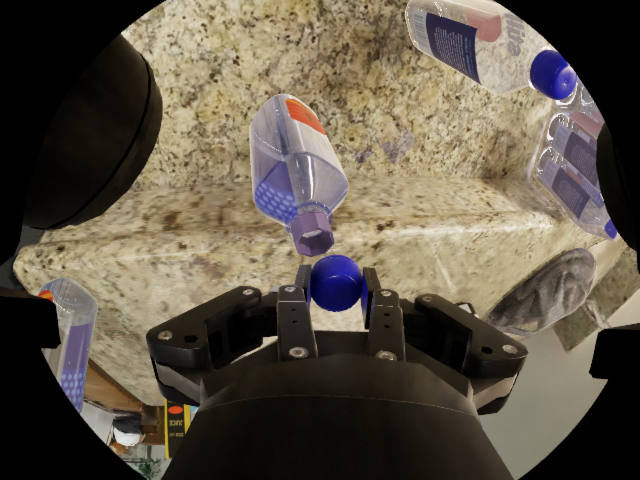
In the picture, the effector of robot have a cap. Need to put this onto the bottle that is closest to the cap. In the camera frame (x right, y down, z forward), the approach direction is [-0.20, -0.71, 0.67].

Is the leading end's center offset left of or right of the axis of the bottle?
right

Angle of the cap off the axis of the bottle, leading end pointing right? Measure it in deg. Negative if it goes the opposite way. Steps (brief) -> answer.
Leading end at (335, 275)
20 mm back along its center line: (336, 294)
If it were straight, that would be at (343, 302)
The difference has a component of 5.3 px left
At about 1.74 px/mm, that's 5.3 / 1.74 = 3.0 mm
Its rear end leans asin(3.0 / 20) = 9° that way, so its leading end points right
Answer: 9

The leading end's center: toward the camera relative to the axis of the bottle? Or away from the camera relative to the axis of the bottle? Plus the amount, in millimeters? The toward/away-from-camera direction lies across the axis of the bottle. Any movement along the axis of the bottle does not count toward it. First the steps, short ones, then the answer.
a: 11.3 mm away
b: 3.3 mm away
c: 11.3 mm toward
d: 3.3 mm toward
Leading end at (335, 275), bottle at (314, 243)
Gap along the axis ≈ 20.5 mm
Pushed straight on, it lands at (328, 251)
Its miss has a component of 11.4 px away from the camera
Scale that way ≈ 1.01 px/mm
Offset = 11.4 / 1.01 = 11.3 mm
Answer: a

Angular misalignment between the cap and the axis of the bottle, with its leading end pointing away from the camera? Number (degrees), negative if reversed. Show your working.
If it were straight, the cap would be seen about 55° from end-on
It's seen about 32° from end-on
Its rear end leans 55 - 32 = 23° toward the camera, so its leading end points away from the camera
Answer: 23
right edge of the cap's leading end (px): (360, 270)
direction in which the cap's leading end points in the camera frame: [0.04, -0.43, 0.90]
